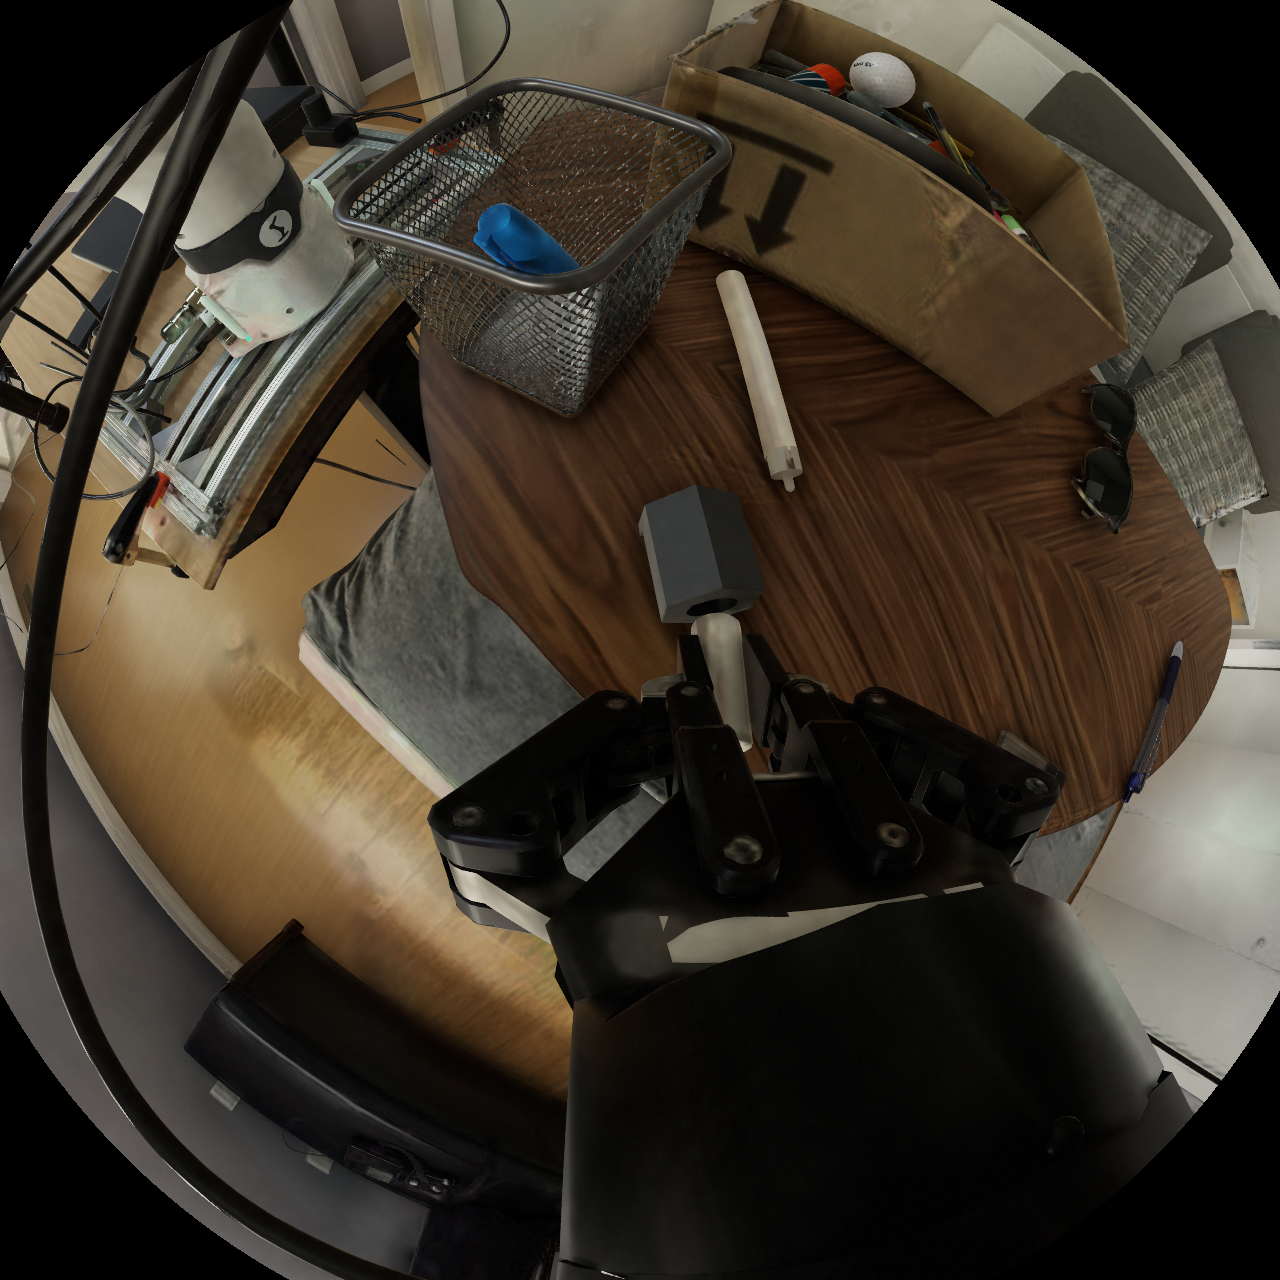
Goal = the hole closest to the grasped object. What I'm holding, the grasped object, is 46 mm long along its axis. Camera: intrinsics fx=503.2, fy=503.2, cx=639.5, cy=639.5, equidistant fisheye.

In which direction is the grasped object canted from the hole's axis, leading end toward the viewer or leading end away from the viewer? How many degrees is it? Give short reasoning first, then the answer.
If it were straight, the grasped object would be seen about 76° from end-on
It's seen about 59° from end-on
Its tail end leans 76 - 59 = 17° toward the viewer, so its leading end points away from the viewer
Answer: away, 17°
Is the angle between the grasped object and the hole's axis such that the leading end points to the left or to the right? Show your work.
Leading end at (714, 624)
30 mm back along its center line: (721, 702)
If it were straight, that would be at (732, 707)
The difference has a component of 9.7 px to the left
At about 2.98 px/mm, that's 9.7 / 2.98 = 3.3 mm
Its tail end leans asin(3.3 / 30) = 6° that way, so its leading end points to the right
Answer: right
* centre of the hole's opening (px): (711, 607)
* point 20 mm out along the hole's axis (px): (723, 661)
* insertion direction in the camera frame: [-0.18, -0.95, 0.24]
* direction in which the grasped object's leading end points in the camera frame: [-0.01, -0.87, 0.50]
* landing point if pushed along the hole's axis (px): (710, 607)
